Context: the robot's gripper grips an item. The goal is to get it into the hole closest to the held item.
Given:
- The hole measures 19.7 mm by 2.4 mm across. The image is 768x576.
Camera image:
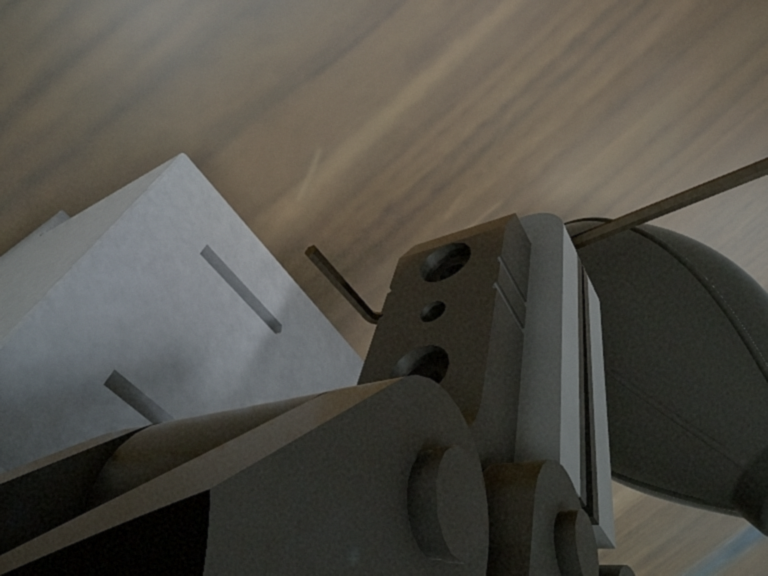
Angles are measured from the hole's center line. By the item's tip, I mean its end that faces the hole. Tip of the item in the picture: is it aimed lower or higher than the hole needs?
lower
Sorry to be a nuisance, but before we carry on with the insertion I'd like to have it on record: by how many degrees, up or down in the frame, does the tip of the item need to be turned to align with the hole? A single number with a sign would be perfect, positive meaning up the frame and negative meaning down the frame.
+5°
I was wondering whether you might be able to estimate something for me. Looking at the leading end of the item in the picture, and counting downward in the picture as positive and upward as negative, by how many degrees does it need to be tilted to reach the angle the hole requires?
-5°
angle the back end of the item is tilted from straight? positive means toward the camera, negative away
-10°
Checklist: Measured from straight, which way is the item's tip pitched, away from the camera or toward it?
The tip is pitched 10° toward the camera.
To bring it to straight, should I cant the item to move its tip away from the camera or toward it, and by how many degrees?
Tip away from the camera, 10°
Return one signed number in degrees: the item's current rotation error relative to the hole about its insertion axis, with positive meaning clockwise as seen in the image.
-11
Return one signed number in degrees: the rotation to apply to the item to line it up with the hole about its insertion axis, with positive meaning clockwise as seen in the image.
11
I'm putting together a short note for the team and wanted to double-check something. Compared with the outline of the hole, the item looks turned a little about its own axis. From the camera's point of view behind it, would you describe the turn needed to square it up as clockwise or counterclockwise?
Clockwise
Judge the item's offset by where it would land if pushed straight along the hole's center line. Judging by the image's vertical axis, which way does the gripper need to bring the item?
Up
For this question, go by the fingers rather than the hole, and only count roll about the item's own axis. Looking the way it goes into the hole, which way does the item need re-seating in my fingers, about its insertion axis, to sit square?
Clockwise
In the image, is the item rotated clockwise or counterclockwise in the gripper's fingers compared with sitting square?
counterclockwise
